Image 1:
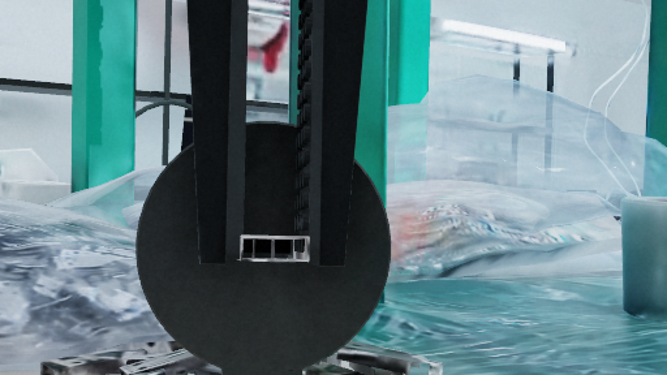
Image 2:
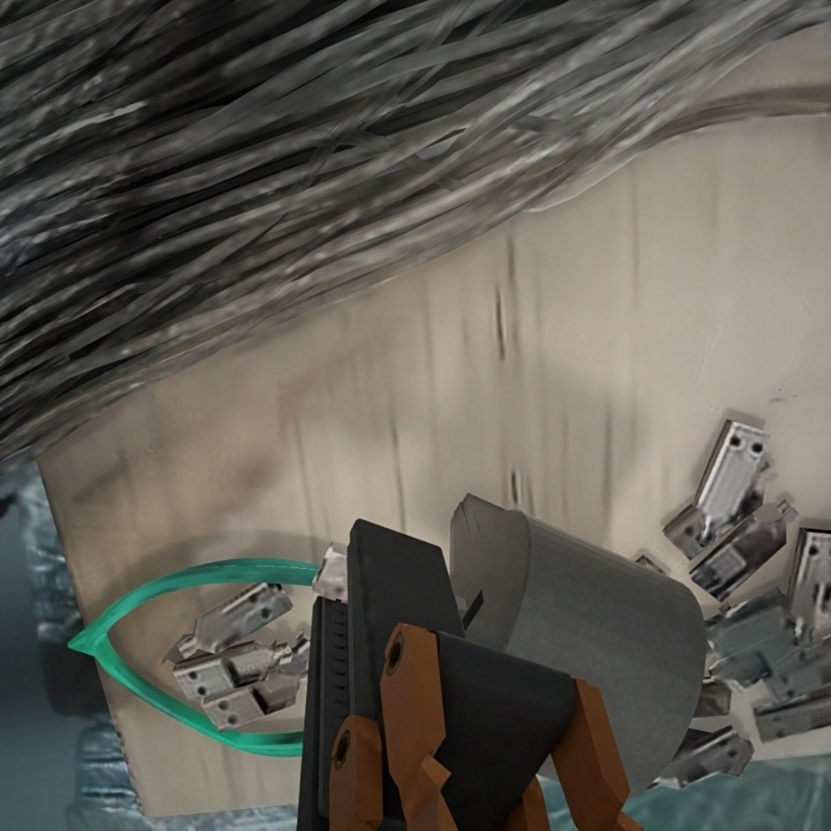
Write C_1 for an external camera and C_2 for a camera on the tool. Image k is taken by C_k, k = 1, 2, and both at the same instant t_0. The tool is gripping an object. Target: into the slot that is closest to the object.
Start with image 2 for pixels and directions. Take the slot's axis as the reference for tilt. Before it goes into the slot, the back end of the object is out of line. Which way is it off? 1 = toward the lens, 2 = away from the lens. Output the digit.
1
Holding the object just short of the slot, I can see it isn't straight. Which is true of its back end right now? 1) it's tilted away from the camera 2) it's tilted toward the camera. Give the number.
2
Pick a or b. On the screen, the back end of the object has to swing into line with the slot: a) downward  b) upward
b
